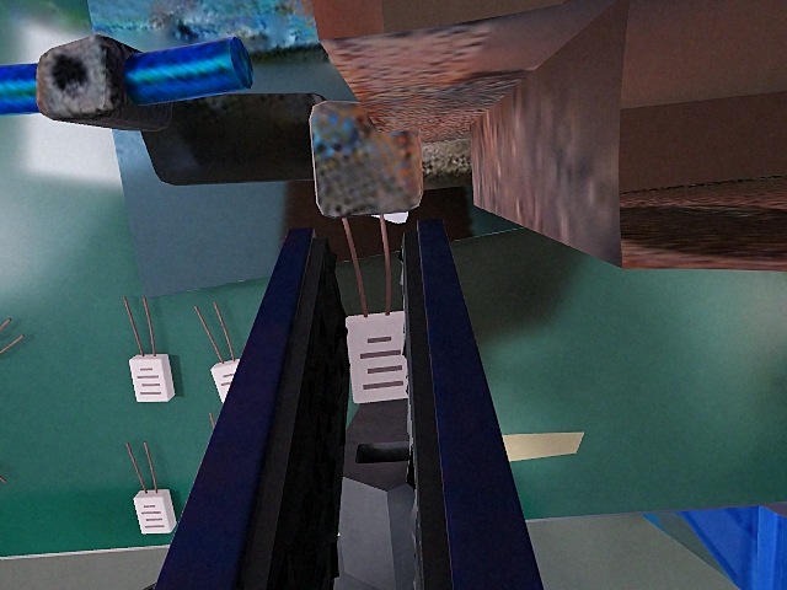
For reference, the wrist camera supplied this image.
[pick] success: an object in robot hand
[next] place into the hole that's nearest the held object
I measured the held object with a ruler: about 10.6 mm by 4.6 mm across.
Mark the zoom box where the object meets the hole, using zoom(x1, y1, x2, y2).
zoom(180, 180, 530, 530)
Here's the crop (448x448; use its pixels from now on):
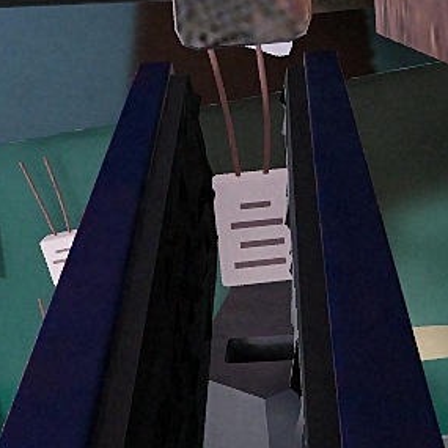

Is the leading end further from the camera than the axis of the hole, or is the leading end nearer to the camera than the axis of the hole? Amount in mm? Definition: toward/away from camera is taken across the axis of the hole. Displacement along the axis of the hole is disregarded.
2.1 mm nearer

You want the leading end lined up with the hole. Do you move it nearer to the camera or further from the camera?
further

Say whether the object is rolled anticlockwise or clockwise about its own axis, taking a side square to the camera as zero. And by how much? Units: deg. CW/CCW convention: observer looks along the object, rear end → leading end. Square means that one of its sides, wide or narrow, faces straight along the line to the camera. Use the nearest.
2° anticlockwise

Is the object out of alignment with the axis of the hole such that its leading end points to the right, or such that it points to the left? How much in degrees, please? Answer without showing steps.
0°

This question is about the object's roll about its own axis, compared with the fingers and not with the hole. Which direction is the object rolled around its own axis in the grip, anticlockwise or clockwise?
anticlockwise

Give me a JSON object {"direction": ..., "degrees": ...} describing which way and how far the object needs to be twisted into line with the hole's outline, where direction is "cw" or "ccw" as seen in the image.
{"direction": "cw", "degrees": 7}

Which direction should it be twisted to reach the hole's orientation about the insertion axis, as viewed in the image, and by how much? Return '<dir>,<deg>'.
clockwise,7

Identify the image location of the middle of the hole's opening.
(268, 348)

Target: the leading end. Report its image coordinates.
(260, 276)

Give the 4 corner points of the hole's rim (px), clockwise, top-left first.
(228, 338), (309, 333), (311, 359), (223, 363)

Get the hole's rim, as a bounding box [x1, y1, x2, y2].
[223, 333, 311, 363]

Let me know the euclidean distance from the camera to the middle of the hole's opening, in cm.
9.2 cm

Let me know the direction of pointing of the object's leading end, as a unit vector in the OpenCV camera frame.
[0.07, 0.96, 0.26]

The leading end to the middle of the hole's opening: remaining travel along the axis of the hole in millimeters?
12.5 mm

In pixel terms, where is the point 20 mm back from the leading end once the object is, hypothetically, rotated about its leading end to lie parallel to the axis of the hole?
(247, 135)

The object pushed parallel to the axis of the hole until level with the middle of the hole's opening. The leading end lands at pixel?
(268, 356)
